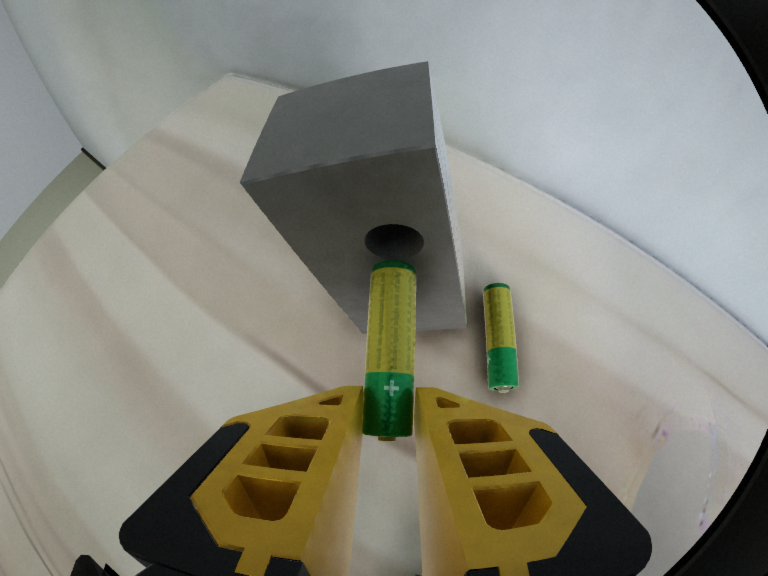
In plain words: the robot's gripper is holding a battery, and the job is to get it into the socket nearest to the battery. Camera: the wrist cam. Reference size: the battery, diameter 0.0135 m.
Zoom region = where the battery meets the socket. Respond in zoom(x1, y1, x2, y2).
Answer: zoom(290, 170, 560, 440)
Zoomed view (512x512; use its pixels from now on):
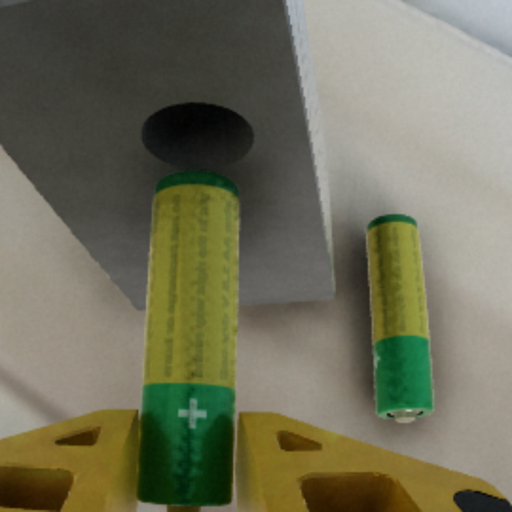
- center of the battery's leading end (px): x=196, y=184
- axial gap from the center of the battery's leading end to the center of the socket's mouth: 2.3 mm
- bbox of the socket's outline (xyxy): [141, 102, 254, 168]
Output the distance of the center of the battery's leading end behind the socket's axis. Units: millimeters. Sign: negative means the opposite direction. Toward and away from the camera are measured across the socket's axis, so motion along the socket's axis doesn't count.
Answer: 9.4
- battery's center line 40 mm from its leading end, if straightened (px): x=185, y=437
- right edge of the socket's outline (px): x=254, y=140
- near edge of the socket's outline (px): x=198, y=102
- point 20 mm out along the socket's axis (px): x=192, y=259
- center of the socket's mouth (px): x=197, y=137
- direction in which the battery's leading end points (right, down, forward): [0.04, -0.93, 0.36]
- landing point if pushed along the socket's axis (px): x=197, y=172
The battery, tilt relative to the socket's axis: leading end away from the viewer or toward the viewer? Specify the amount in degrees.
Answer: toward, 7.3 deg
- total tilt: 7.3 deg
